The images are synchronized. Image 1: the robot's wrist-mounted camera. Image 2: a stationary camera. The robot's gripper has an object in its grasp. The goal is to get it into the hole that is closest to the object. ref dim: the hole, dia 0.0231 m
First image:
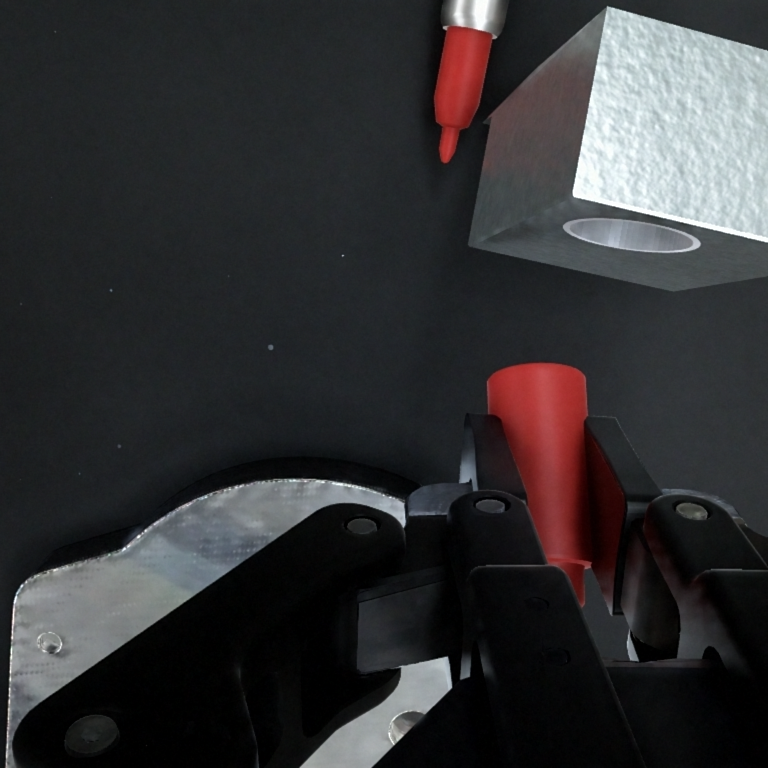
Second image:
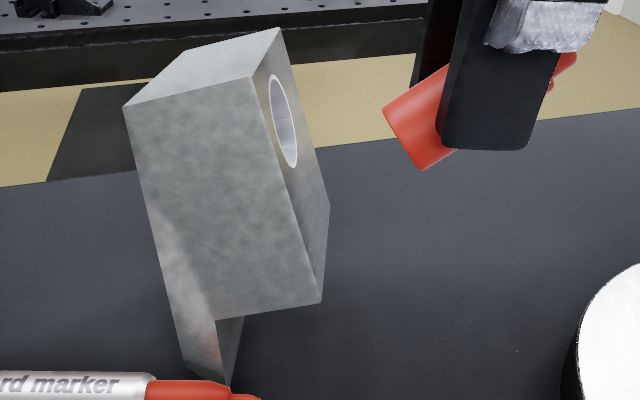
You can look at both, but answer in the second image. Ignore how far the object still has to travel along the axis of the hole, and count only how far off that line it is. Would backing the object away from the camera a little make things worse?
No
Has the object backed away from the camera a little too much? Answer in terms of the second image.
No
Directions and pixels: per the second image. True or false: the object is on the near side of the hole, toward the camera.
True
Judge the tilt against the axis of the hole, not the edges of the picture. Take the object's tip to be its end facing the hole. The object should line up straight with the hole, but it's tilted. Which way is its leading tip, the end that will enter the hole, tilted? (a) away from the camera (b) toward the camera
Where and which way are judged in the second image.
a
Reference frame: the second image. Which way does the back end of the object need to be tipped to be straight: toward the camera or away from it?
The back end needs to be tipped away from the camera.
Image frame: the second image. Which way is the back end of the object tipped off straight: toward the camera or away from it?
The back end is tipped toward the camera.
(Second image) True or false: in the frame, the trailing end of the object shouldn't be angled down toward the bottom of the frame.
False
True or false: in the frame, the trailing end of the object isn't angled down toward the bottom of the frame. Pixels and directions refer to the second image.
True
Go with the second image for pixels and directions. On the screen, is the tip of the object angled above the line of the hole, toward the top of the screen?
No
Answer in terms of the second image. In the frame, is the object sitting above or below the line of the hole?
Below
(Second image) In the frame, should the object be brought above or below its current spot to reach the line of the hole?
Above
